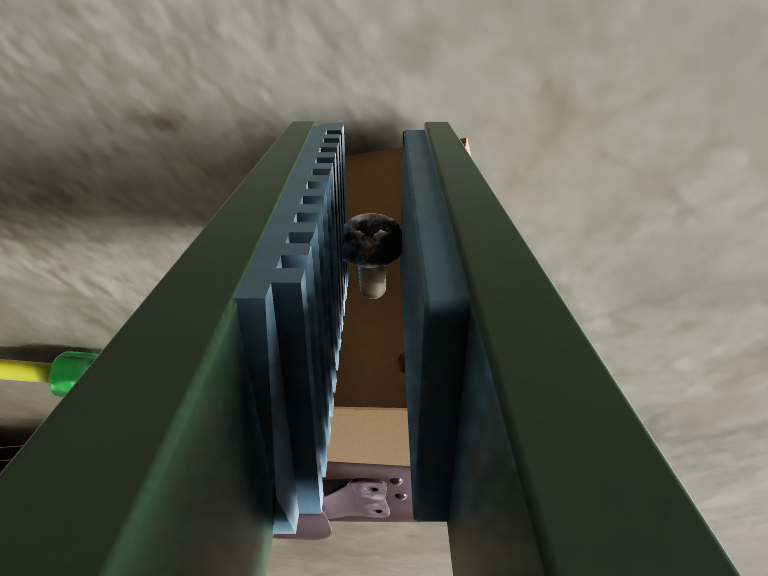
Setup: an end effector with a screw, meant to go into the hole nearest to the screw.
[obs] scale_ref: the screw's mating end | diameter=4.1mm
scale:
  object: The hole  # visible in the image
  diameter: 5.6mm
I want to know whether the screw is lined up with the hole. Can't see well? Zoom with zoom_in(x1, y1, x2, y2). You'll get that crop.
zoom_in(240, 170, 510, 440)
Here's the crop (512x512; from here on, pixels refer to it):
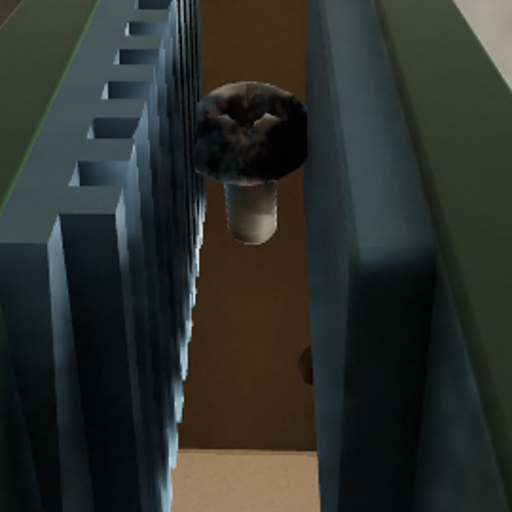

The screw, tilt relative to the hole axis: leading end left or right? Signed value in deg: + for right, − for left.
-15

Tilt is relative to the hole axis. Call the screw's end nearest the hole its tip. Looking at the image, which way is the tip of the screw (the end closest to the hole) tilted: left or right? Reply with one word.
left

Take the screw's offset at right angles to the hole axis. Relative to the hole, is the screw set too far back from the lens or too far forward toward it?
Too far forward toward the lens, 1.5 mm.
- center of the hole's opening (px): (324, 362)
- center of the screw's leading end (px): (252, 228)
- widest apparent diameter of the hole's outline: 56 px
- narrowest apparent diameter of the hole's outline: 45 px
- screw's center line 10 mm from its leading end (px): (247, 142)
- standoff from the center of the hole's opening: 24.0 mm
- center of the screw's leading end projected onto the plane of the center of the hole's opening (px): (324, 376)
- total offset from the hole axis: 1.6 mm
